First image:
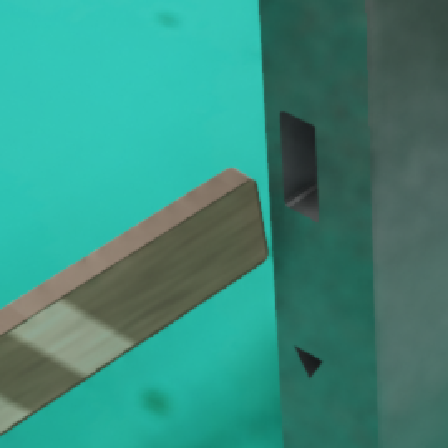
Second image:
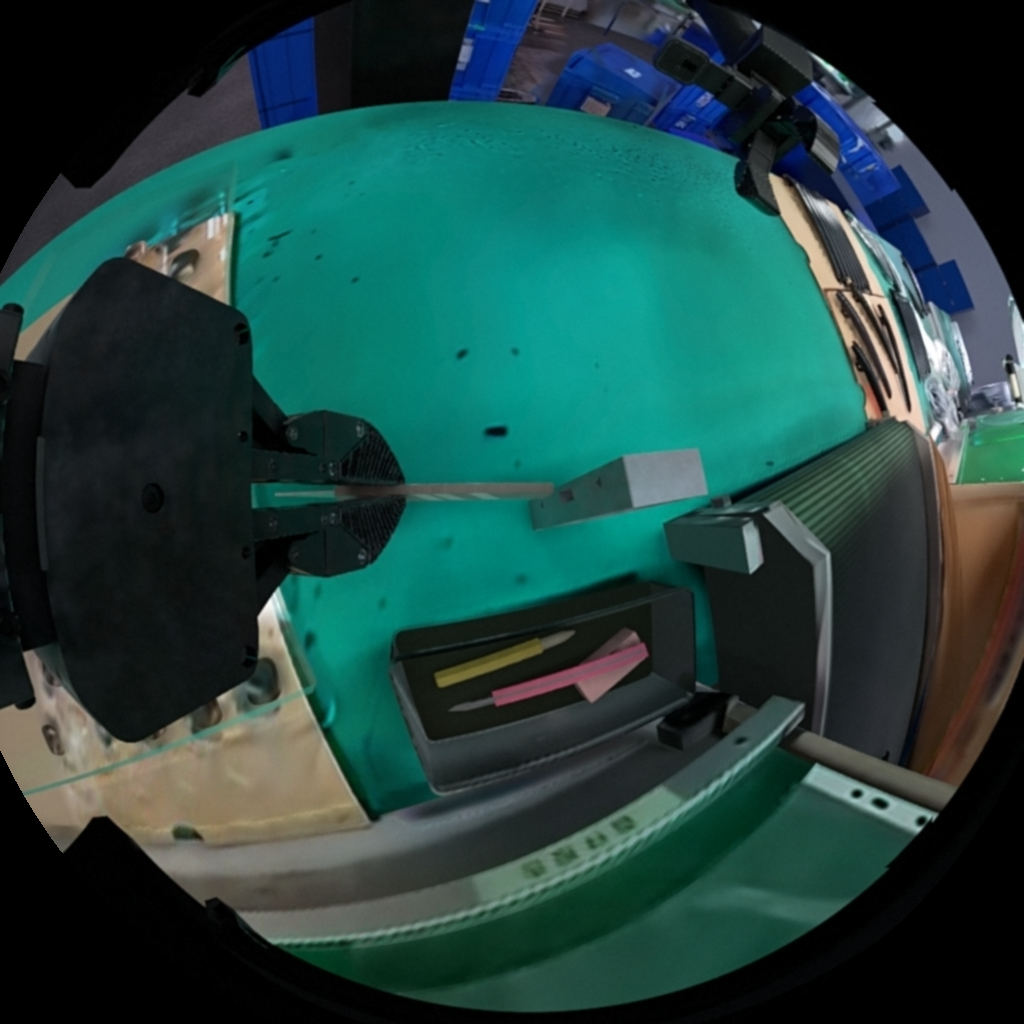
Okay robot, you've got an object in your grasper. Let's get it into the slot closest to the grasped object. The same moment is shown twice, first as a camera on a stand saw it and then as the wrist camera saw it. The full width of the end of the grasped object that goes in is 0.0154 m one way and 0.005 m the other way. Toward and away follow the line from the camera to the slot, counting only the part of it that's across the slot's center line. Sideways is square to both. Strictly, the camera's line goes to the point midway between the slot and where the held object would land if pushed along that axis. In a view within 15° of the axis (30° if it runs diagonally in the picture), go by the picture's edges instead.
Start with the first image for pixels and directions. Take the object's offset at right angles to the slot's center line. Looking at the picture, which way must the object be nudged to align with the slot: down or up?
Up
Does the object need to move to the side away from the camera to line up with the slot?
No
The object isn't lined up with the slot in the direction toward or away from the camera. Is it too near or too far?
Too far
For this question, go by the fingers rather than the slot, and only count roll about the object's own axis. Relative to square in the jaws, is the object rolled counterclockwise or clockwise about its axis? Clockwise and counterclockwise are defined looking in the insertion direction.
counterclockwise
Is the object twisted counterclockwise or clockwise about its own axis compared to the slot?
counterclockwise
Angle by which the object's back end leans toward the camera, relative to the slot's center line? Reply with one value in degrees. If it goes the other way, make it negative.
-9
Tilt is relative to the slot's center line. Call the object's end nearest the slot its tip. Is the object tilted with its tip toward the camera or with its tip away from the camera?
It's tilted 9° with its tip toward the camera.
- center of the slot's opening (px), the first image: [299, 166]
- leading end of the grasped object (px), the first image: [252, 209]
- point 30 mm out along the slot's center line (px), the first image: [152, 268]
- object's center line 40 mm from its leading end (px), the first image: [30, 351]
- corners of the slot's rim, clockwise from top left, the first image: [279, 109], [315, 126], [319, 223], [284, 205]
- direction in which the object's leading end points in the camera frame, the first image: [0.78, -0.47, 0.41]
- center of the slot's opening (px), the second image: [566, 495]
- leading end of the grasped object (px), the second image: [550, 490]
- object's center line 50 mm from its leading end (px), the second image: [453, 491]
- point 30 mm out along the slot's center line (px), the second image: [510, 504]
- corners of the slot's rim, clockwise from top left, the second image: [558, 492], [571, 486], [574, 499], [560, 504]
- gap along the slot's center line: 5.3 mm
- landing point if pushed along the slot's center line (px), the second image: [559, 489]
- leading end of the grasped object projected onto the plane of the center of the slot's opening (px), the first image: [277, 192]
